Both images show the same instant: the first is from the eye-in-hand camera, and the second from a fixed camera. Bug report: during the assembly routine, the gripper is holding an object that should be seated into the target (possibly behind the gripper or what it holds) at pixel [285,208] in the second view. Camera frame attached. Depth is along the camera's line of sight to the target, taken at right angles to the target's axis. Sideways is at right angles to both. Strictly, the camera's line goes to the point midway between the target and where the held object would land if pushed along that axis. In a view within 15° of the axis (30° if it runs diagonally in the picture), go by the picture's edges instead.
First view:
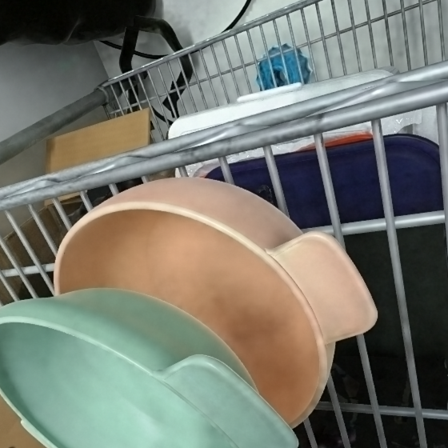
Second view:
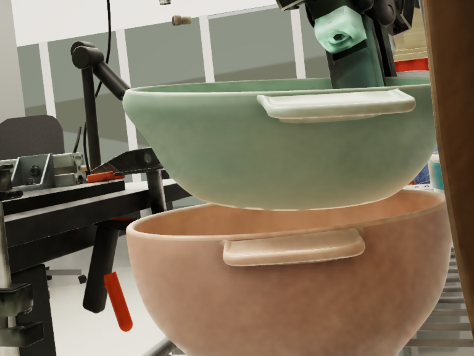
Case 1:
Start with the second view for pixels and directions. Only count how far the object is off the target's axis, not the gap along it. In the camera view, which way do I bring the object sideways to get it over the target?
To the left
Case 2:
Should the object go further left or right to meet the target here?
left
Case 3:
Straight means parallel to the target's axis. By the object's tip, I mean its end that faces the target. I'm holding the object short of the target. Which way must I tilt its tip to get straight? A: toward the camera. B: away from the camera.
A
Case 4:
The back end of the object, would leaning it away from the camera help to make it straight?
Yes
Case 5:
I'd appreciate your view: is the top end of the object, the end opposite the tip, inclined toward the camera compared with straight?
Yes
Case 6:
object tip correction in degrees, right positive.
4.4
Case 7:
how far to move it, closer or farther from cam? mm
farther, 4 mm
